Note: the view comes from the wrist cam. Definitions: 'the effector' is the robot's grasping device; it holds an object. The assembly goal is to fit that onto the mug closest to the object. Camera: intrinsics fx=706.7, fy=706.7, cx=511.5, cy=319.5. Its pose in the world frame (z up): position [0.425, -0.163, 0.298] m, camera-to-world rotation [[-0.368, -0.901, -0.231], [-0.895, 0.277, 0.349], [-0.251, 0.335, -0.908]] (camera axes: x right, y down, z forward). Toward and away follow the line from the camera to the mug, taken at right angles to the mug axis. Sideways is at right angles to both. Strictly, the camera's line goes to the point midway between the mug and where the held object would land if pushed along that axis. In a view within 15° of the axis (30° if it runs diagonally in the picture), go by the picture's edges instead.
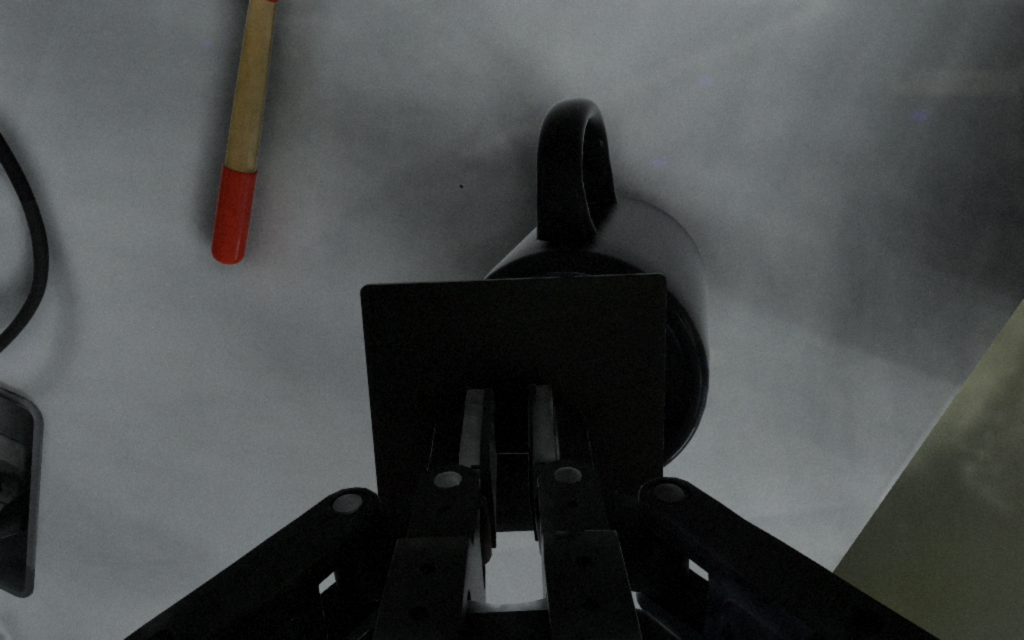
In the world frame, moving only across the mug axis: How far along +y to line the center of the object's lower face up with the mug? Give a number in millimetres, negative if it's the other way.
-6.2

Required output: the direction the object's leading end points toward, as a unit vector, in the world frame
[0.00, 0.29, -0.96]

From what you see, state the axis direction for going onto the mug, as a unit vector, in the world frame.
[0.00, 0.00, -1.00]

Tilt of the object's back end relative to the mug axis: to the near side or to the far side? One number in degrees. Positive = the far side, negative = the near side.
-12

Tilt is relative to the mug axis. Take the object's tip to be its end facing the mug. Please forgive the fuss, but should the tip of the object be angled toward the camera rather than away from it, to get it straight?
Yes

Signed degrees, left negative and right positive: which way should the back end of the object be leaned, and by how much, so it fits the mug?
-12°

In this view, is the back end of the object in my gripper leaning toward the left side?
No

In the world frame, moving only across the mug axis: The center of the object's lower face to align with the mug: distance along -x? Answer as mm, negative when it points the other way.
6.7

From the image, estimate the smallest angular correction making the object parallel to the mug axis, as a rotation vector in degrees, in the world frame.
[-17, 0, 0]

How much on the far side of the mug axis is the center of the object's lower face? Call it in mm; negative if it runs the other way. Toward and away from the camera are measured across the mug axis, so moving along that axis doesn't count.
-0.6

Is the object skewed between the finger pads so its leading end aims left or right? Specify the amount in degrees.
1 degree left

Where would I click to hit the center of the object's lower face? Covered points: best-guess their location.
(518, 419)

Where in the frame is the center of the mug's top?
(571, 380)

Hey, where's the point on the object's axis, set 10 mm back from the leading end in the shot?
(519, 434)

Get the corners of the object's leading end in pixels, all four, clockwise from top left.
(360, 283), (665, 272), (660, 541), (384, 552)

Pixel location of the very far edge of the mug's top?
(524, 477)

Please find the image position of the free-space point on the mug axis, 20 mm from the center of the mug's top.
(559, 409)

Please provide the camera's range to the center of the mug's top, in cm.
22.3 cm

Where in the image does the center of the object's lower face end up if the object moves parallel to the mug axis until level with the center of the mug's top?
(545, 366)

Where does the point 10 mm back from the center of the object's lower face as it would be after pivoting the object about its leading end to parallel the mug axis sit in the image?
(508, 437)
